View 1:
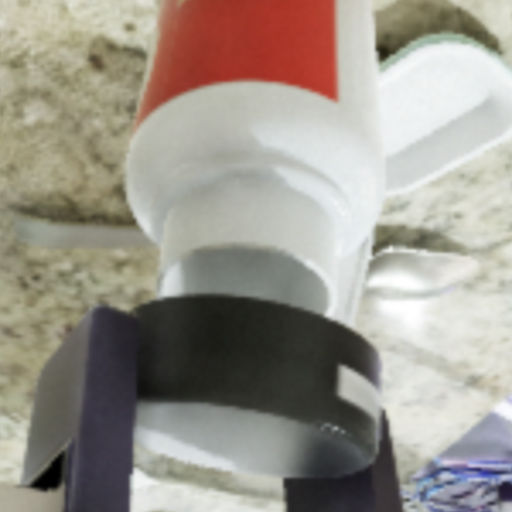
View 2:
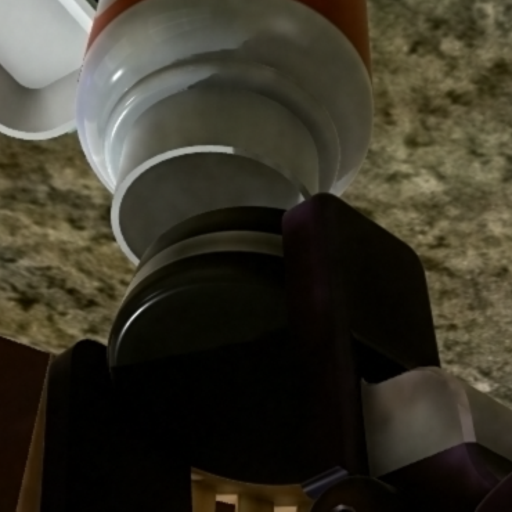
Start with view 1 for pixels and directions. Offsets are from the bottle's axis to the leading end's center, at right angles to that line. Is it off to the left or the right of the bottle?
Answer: right
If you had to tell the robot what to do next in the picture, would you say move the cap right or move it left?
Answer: I'd say move it left.
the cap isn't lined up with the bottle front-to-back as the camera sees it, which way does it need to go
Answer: back, away from the camera
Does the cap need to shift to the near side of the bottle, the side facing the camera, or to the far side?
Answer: far
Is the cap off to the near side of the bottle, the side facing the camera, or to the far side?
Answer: near
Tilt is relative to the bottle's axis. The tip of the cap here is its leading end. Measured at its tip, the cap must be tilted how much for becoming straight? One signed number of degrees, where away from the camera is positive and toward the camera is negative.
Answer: +10°
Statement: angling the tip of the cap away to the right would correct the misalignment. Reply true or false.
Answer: false
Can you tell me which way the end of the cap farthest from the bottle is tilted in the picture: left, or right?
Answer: Left
